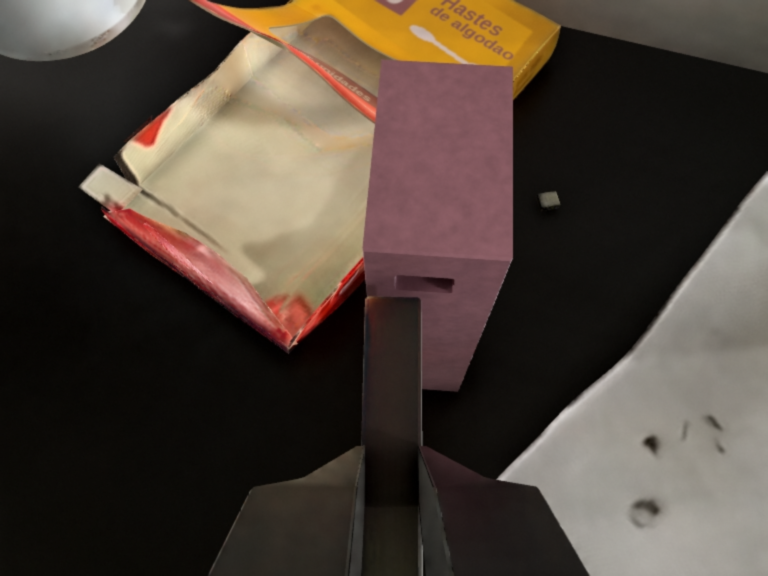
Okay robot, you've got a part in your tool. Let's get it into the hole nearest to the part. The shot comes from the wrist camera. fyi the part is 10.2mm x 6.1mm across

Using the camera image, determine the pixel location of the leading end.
(393, 300)
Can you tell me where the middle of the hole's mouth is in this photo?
(424, 284)
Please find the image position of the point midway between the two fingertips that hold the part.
(390, 458)
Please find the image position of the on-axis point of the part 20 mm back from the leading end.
(391, 410)
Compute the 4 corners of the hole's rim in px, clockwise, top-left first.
(394, 274), (456, 278), (452, 293), (394, 289)
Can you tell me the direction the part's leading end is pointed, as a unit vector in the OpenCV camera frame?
[0.02, -0.94, 0.33]
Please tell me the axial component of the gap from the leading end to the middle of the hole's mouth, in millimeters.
3.7 mm
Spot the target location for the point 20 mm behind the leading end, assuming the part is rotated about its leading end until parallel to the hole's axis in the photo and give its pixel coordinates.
(384, 408)
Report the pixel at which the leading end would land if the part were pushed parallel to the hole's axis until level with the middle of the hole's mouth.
(394, 282)
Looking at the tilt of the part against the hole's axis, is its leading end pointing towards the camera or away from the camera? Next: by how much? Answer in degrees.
towards, 3.1 degrees
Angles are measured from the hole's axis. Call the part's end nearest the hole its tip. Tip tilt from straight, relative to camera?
3.1° toward the camera.
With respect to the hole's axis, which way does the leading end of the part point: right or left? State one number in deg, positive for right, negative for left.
-3.5
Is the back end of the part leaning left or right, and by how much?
Right, 3.5°
